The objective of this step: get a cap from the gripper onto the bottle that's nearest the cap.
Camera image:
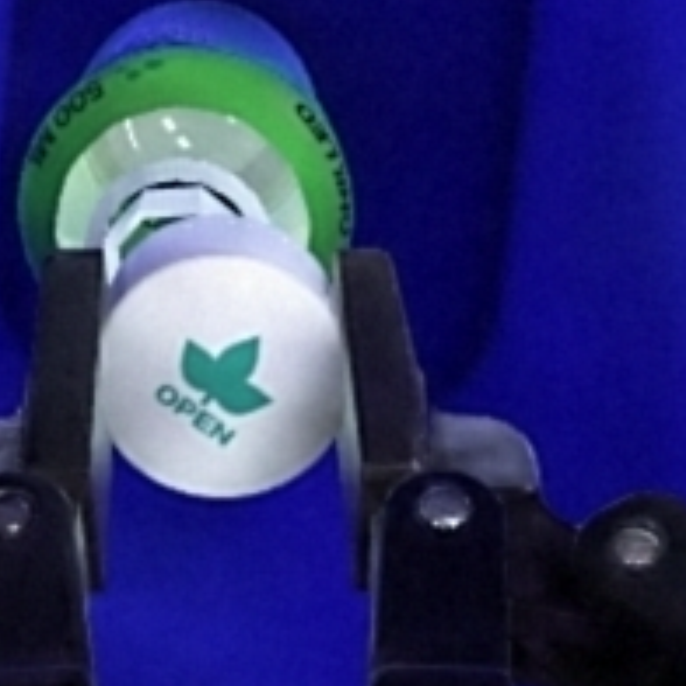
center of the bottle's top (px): [175, 278]
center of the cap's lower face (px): [220, 328]
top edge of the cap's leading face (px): [218, 213]
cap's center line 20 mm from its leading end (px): [221, 378]

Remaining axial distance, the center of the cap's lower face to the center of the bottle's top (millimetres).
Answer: Can't tell exactly from nearly end-on: probably 29 to 54 mm. A look from the side would settle it.
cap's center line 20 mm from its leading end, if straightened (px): [219, 375]
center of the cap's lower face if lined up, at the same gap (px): [163, 368]
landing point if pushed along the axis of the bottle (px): [221, 245]

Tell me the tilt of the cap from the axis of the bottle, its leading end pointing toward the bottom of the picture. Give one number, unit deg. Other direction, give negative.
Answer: -1

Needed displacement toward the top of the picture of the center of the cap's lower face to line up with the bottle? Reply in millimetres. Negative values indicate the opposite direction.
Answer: -5

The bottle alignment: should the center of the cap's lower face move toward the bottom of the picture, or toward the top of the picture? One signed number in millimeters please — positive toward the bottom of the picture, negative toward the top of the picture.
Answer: 5

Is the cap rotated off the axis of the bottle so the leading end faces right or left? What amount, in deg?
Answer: left, 1°
